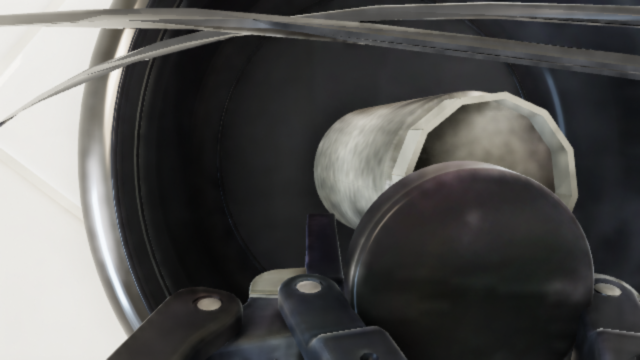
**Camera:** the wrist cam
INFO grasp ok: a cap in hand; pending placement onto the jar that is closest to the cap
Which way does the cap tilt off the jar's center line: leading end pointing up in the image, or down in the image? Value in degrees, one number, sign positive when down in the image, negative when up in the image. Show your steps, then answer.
Leading end at (457, 274)
10 mm back along its center line: (474, 291)
If it were straight, that would be at (480, 285)
The difference has a component of 7.2 px down in the image
At about 5.59 px/mm, that's 7.2 / 5.59 = 1.3 mm
Its tail end leans asin(1.3 / 10) = 7° that way, so its leading end points up in the image
So: -7
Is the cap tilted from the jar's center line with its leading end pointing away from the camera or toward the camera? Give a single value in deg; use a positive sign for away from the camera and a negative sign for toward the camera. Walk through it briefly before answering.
Leading end at (457, 274)
10 mm back along its center line: (474, 291)
If it were straight, that would be at (480, 285)
The difference has a component of 4.5 px toward the camera
At about 5.12 px/mm, that's 4.5 / 5.12 = 0.9 mm
Its tail end leans asin(0.9 / 10) = 5° that way, so its leading end points away from the camera
So: +5
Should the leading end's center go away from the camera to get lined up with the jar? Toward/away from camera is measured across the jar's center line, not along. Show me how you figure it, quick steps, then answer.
Leading end at (457, 274), jar at (493, 186)
Gap along the axis ≈ 6.3 mm
Pushed straight on, it lands at (444, 268)
Its miss has a component of 22.9 px toward the camera
Scale that way ≈ 4.53 px/mm
Offset = 22.9 / 4.53 = 5.1 mm
So: yes
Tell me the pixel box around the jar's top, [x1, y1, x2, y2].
[404, 92, 577, 279]
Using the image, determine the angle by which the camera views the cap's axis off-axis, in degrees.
24°
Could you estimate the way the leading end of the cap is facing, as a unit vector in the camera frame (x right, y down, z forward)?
[-0.09, -0.16, 0.98]
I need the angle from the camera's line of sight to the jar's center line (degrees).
27°
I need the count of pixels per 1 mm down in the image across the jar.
4.9
